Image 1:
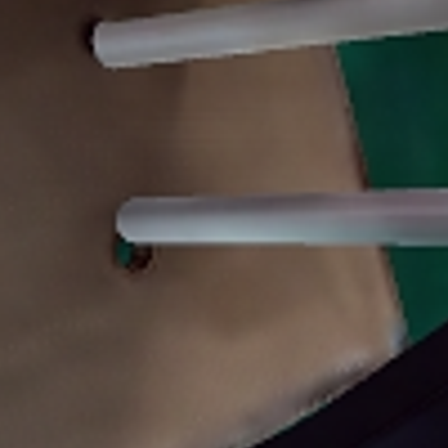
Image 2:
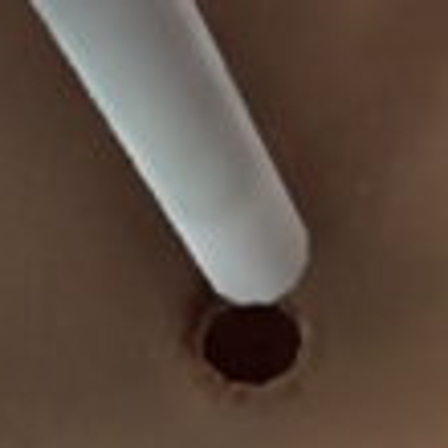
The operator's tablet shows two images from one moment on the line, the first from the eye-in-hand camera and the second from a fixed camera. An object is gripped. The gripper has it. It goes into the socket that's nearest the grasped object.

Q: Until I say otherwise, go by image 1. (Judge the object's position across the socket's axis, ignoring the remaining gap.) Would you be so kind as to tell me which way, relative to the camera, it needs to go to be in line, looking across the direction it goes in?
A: Away from the camera

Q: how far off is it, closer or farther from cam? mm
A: closer, 0.8 mm

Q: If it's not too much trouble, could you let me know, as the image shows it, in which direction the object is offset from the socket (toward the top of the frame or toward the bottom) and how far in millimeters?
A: Toward the top of the frame, 3.3 mm

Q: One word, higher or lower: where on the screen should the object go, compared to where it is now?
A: lower

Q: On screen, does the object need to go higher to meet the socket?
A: No

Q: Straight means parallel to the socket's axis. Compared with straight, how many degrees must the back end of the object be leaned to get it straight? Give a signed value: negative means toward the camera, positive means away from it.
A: +7.1°

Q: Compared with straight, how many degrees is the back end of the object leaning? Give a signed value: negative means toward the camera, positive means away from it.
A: -7.1°

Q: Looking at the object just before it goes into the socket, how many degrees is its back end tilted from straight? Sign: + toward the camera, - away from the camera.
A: +7.1°
